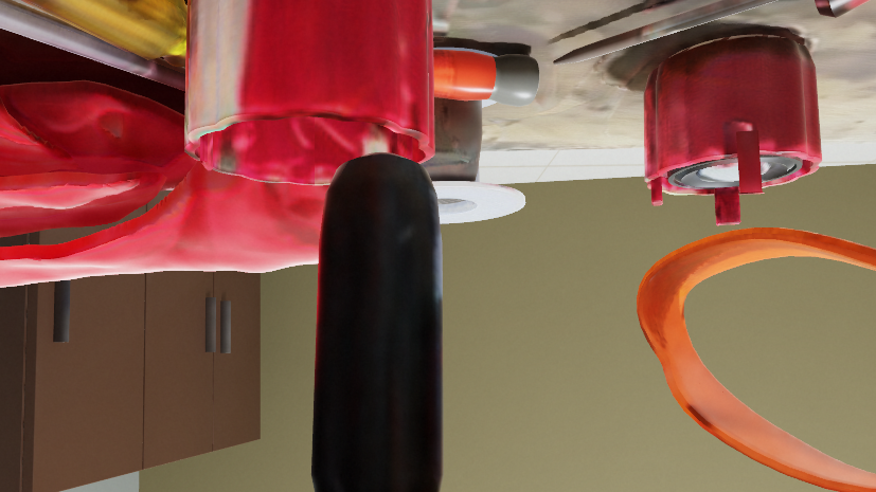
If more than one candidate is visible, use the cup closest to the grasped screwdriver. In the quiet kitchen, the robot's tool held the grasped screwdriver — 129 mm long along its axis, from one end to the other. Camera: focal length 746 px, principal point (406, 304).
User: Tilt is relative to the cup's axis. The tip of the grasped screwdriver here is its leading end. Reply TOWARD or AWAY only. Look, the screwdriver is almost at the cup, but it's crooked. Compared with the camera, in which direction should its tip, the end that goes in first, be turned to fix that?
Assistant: TOWARD

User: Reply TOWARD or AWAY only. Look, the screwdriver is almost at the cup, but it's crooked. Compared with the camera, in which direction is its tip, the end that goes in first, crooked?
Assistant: AWAY

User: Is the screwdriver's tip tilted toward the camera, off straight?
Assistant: No.

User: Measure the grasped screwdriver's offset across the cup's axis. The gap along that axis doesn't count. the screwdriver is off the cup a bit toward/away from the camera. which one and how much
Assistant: toward, 23 mm

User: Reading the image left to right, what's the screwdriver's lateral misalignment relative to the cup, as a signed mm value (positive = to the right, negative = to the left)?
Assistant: +13 mm

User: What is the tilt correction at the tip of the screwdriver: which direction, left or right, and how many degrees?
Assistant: Left, 2°

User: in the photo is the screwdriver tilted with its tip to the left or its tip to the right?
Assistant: right
